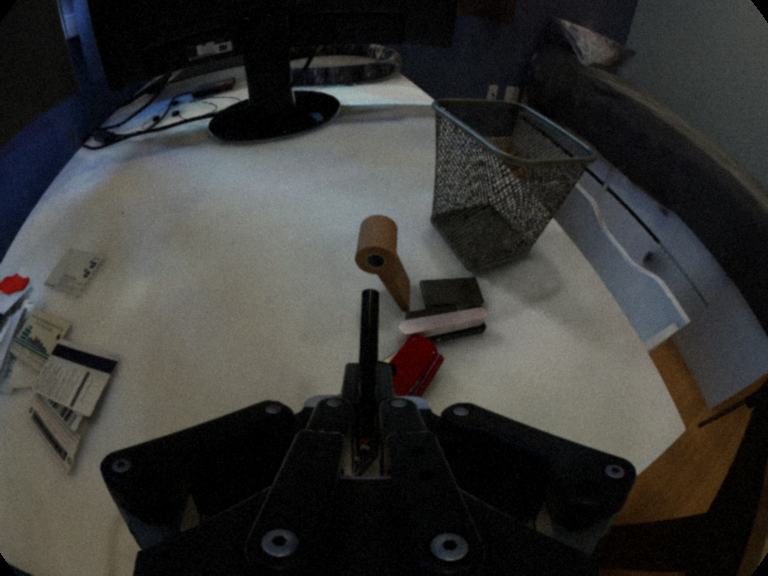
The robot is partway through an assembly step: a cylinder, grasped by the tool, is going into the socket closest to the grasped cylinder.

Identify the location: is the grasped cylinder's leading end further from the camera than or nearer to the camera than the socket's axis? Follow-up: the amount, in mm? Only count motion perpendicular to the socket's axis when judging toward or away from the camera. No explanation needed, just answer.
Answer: Nearer, 6 mm
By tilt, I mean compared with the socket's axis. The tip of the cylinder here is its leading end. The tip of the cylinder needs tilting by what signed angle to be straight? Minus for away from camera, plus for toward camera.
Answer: -11°
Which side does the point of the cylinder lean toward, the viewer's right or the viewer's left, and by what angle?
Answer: The viewer's left, 4°
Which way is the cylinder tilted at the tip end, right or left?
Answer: Left
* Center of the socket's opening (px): [375, 261]
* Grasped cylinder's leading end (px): [370, 292]
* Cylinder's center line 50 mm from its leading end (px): [367, 392]
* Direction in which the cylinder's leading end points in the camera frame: [0.01, -0.90, 0.44]
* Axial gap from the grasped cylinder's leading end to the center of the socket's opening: 27 mm
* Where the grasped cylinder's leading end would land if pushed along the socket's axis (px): [374, 253]
